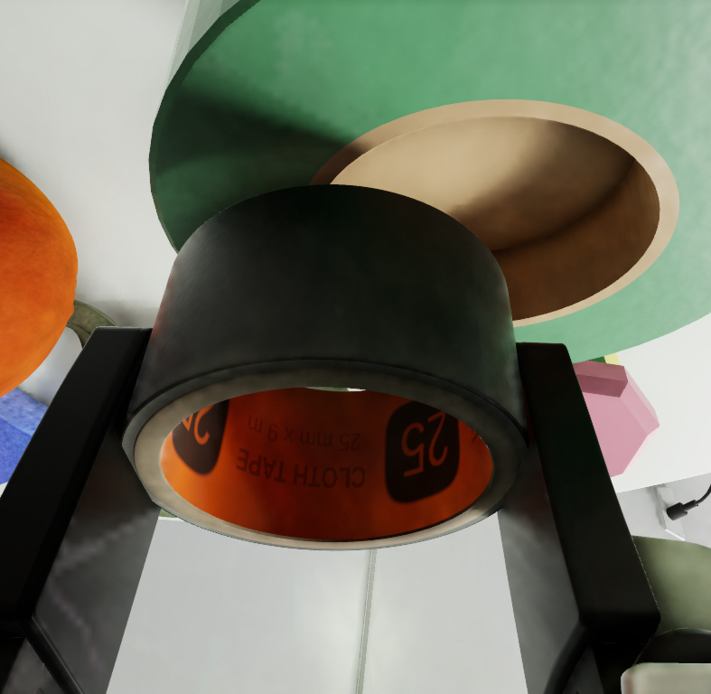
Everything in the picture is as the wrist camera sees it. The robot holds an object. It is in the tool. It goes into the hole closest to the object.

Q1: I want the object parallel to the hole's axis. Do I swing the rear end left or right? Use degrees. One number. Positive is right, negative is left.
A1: -2
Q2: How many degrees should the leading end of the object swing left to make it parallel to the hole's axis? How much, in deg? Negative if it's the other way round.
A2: -2
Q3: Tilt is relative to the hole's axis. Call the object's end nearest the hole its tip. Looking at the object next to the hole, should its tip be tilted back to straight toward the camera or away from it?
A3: Its tip should be tilted back toward the camera.
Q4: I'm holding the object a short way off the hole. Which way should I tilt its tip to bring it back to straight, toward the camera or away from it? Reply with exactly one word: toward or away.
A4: toward
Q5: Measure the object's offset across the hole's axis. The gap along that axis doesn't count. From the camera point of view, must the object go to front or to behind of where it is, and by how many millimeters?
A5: To front, 3 mm
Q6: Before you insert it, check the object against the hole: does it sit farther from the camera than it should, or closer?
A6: Farther
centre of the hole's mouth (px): [480, 243]
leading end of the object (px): [340, 315]
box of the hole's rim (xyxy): [312, 116, 659, 324]
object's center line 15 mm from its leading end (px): [335, 404]
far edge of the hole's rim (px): [466, 325]
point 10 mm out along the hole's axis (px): [483, 304]
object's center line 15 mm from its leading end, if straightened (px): [333, 415]
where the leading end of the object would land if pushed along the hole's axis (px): [344, 257]
